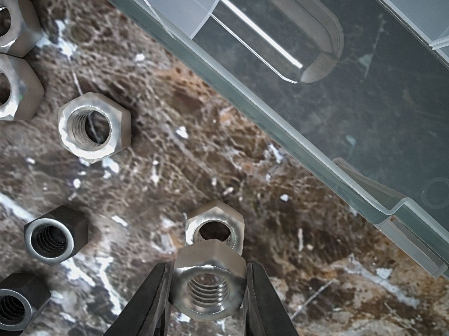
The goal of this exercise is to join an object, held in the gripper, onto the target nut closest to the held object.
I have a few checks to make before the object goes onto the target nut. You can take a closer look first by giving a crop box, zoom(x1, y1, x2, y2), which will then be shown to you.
zoom(140, 166, 310, 336)
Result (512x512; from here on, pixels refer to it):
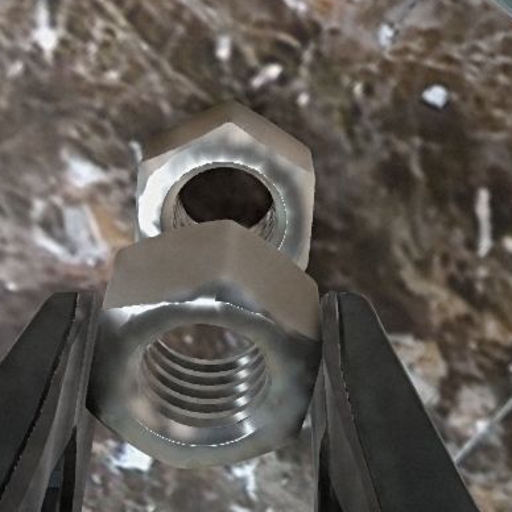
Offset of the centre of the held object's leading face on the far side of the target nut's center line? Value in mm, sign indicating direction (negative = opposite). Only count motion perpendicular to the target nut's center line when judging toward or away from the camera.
+4.7
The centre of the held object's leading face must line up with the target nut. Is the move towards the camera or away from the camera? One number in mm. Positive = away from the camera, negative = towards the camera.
-4.7
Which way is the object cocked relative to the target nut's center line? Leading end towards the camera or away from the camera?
Towards
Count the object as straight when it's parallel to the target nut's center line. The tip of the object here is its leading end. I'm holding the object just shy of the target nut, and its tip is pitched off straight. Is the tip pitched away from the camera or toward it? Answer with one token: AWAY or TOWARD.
TOWARD
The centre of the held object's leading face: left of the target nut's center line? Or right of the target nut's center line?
Left
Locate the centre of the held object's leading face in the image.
(208,306)
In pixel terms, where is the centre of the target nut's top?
(223,220)
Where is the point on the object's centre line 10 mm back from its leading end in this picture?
(203,369)
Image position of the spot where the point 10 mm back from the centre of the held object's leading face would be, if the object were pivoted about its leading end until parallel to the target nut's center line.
(202,356)
